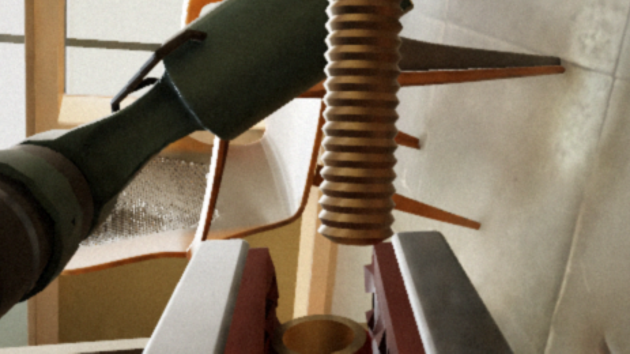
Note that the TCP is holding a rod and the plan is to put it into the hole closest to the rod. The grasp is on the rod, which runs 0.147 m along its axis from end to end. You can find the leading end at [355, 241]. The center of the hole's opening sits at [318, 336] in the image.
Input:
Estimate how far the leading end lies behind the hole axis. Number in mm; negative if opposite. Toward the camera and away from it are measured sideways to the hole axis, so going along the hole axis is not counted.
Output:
-3.6

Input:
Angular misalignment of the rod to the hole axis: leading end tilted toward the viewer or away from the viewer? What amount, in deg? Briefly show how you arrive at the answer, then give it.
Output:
If it were straight, the rod would be seen about 69° from end-on
It's seen about 81° from end-on
Its back end leans 81 - 69 = 12° away from the viewer, so its leading end points toward the viewer
Answer: Toward, 12°

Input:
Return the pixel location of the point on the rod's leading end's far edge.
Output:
[353, 235]

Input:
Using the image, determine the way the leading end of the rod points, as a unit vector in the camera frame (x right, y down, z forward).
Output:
[-0.04, 1.00, 0.04]

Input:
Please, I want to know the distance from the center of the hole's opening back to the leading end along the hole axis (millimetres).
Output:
10.4 mm

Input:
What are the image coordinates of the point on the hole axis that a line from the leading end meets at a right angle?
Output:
[313, 228]

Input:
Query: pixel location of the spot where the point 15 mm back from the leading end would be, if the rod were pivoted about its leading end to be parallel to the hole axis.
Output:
[349, 59]

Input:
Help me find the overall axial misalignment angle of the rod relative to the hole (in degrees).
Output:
12°
